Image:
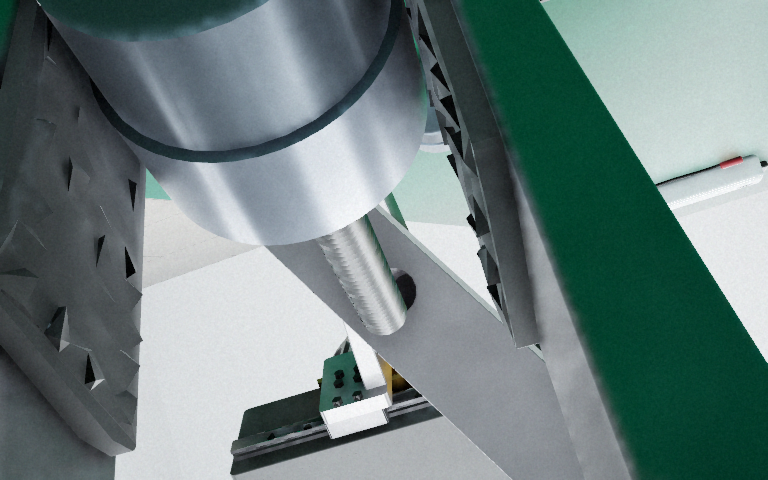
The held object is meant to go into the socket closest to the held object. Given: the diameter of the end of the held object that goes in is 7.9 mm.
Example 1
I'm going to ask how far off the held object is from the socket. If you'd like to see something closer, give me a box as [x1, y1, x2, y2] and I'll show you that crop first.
[290, 240, 480, 430]
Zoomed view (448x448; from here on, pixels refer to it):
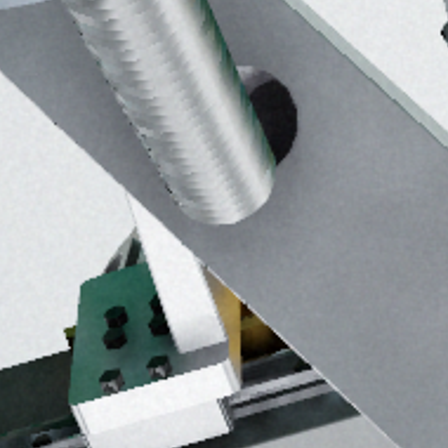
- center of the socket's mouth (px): (242, 122)
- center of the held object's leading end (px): (221, 172)
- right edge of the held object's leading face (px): (276, 172)
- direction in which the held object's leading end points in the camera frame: [0.18, 0.44, 0.88]
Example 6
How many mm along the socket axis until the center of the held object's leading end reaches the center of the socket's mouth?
Unclear when looking along the axis: about 0 to 17 mm. A look from the side would help.
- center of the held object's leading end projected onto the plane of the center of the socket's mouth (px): (245, 171)
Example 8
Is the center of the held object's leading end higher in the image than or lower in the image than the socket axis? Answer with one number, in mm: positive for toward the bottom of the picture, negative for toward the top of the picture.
4
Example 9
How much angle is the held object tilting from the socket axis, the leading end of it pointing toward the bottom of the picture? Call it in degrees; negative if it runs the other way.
22
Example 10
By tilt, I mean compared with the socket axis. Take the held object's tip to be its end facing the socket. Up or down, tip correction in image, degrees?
Up 22°
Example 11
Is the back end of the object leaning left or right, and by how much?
Left, 2°
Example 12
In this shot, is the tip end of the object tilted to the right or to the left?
It's tilted to the right.
